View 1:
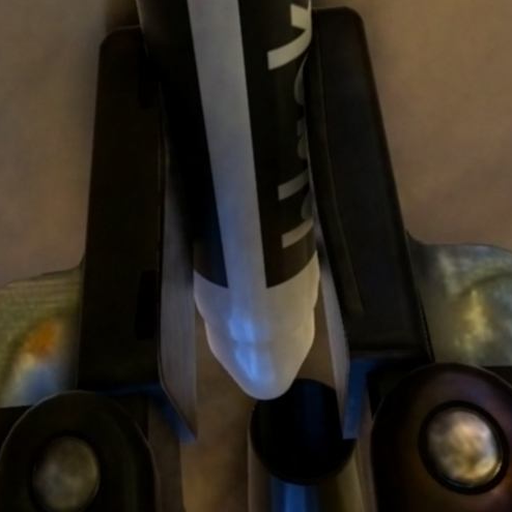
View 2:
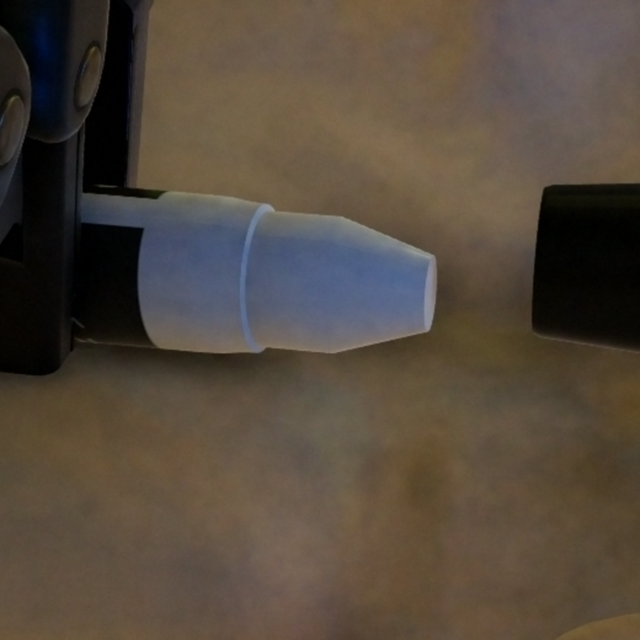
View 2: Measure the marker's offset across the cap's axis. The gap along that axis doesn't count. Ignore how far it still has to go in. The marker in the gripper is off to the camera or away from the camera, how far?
To the camera, 2 mm.
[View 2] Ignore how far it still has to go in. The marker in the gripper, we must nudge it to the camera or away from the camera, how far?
Away from the camera, 2 mm.
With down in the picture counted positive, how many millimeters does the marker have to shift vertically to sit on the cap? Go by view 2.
-4 mm
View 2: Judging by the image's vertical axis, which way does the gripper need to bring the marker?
Up
